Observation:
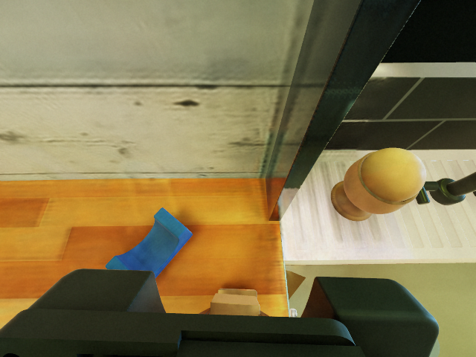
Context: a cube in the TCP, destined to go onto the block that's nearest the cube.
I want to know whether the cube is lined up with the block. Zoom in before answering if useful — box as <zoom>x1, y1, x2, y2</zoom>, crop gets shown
<zoom>190, 257, 290, 357</zoom>
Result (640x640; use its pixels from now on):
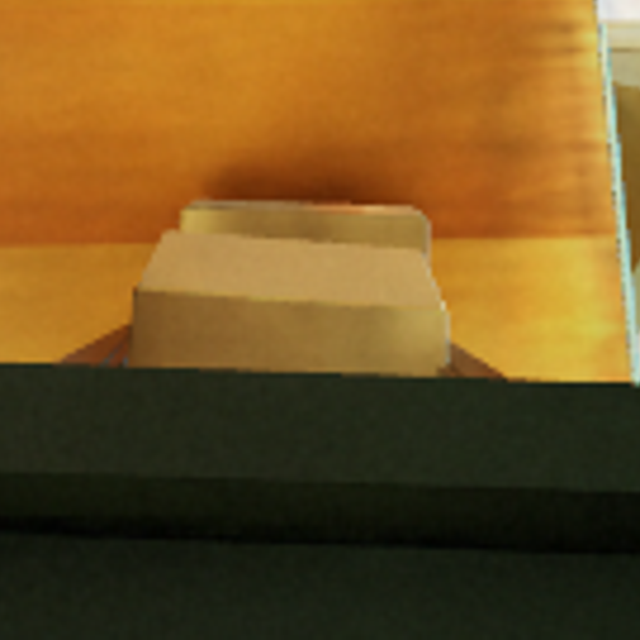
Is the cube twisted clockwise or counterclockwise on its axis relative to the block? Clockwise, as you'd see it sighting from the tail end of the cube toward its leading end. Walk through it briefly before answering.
Across its leading end, its midline runs from (149, 378) to (417, 399)
Matched to the block, that would run from (149, 384) to (417, 394)
So it's rolled about 2° clockwise
Final answer: Clockwise
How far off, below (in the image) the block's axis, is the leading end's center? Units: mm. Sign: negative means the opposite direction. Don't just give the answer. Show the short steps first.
Leading end at (283, 389), block at (300, 350)
Gap along the axis ≈ 10.8 mm
Pushed straight on, it lands at (284, 372)
Its miss has a component of 21.8 px down in the image
Scale that way ≈ 10.05 px/mm
Offset = 21.8 / 10.05 = 2.2 mm
Final answer: +2.2
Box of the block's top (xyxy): [160, 204, 432, 508]
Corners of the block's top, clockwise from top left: (178, 204), (431, 213), (432, 508), (160, 498)
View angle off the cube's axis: 14°
